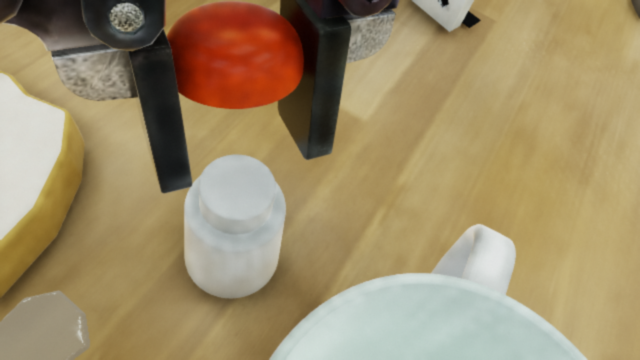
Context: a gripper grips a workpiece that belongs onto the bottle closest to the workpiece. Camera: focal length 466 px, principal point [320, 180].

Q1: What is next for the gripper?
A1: Swing the workpiece's rear end 5 degrees right and 12 degrees toward the camera, pivoting on its bottom. Shift the workpiece 0.002 m right and 0.006 m toward the camera. Then push it straight on.
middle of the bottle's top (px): [238, 184]
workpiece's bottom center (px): [235, 68]
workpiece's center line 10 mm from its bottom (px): [234, 27]
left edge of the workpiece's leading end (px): [166, 66]
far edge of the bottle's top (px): [239, 152]
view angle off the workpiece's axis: 57 degrees
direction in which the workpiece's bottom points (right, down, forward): [-0.09, 0.69, 0.72]
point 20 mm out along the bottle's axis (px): [241, 143]
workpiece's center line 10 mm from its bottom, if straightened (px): [237, 33]
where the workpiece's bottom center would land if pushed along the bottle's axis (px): [230, 166]
